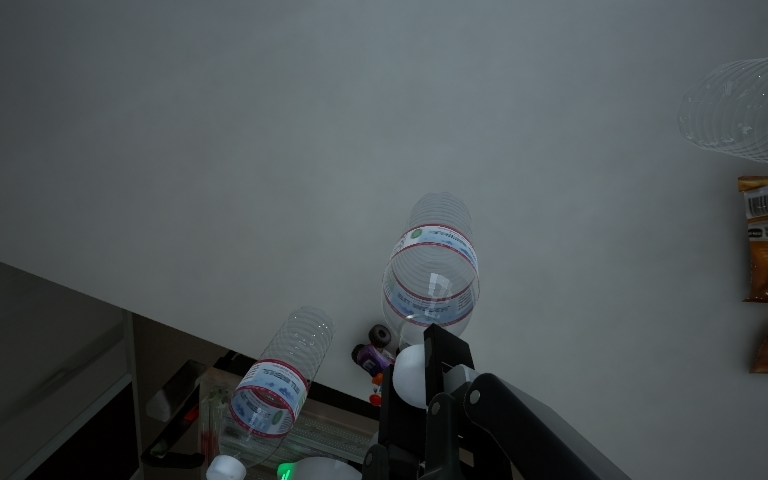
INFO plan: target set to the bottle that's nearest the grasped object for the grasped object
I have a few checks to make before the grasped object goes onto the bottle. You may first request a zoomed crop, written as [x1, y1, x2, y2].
[380, 300, 480, 400]
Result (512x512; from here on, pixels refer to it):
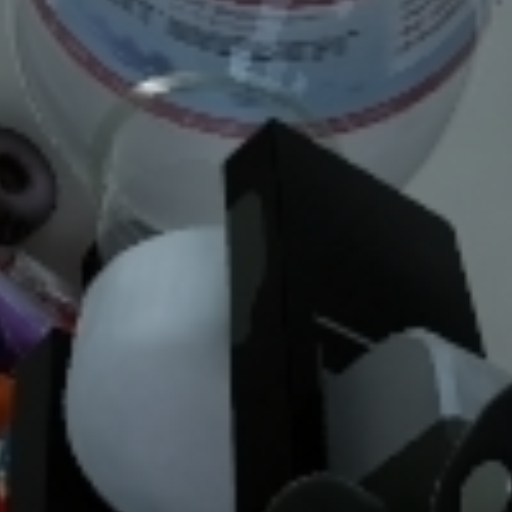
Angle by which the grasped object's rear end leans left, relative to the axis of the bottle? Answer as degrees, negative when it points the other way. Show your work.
Leading end at (232, 348)
10 mm back along its center line: (222, 433)
If it were straight, that would be at (223, 435)
The difference has a component of 1.3 px left
At about 11.81 px/mm, that's 1.3 / 11.81 = 0.1 mm
Its rear end leans asin(0.1 / 10) = 1° that way, so its leading end points right
So: 1
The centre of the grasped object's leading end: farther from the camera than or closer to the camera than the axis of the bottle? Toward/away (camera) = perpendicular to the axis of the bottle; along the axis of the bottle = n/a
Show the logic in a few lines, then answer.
Leading end at (232, 348), bottle at (208, 250)
Gap along the axis ≈ 15.2 mm
Pushed straight on, it lands at (245, 233)
Its miss has a component of 22.6 px closer to the camera
Scale that way ≈ 7.79 px/mm
Offset = 22.6 / 7.79 = 2.9 mm
So: closer
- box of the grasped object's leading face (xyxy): [80, 223, 391, 466]
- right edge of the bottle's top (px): (322, 269)
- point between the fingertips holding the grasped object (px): (235, 296)
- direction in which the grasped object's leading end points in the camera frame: [0.20, -0.39, 0.90]
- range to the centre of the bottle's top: 18.4 cm
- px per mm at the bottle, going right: 10.1
